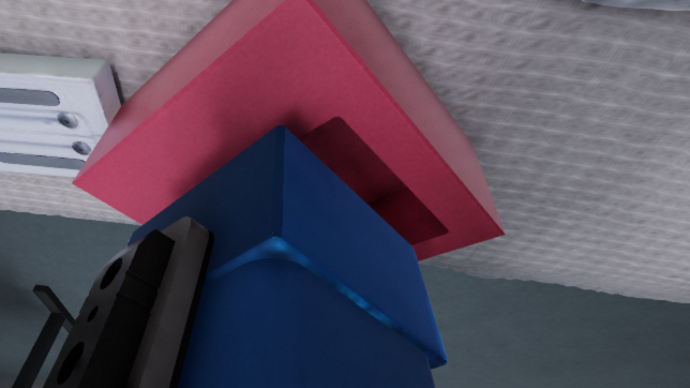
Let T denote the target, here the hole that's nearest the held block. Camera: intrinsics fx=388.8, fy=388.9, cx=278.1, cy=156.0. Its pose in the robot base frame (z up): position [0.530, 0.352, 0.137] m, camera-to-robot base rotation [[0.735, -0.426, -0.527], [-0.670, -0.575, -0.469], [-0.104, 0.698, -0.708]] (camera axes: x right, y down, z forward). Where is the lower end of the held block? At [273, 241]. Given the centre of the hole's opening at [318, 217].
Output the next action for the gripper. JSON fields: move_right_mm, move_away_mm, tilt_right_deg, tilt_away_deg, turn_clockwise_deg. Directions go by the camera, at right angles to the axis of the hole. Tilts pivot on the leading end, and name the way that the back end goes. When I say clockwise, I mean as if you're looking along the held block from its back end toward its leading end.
{"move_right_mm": 14.5, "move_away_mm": 9.2, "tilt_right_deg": -4, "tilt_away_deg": 6, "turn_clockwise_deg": 0}
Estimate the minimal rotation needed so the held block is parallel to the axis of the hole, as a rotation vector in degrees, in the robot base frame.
[1, -7, 0]
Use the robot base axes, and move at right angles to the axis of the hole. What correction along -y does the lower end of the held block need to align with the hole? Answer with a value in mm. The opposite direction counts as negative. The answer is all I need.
+16.7
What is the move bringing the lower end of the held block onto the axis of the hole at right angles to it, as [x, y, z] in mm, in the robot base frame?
[4.2, -16.7, 0.0]
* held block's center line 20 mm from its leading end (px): [270, 299]
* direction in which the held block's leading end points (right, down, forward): [0.03, -0.63, 0.78]
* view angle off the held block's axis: 51°
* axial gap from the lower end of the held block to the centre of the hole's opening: 18.2 mm
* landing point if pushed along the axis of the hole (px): [279, 197]
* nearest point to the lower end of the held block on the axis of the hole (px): [316, 261]
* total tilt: 7°
